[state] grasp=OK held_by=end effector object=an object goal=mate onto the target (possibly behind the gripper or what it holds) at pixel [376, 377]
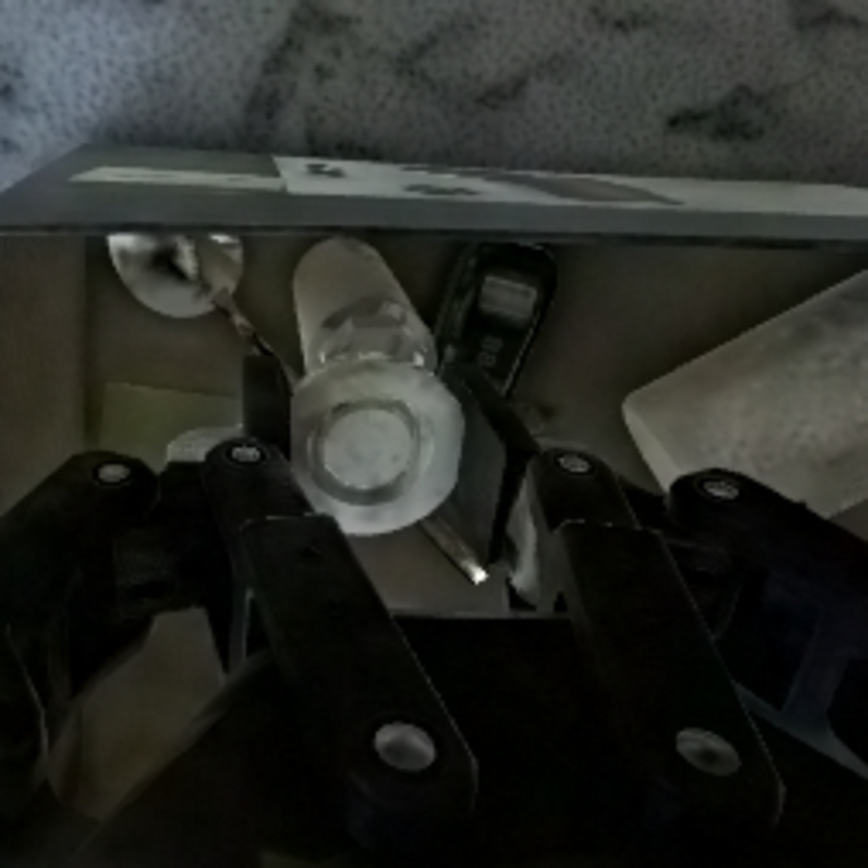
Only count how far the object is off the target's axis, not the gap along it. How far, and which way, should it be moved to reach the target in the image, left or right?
6 mm right

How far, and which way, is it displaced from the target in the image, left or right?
6 mm left
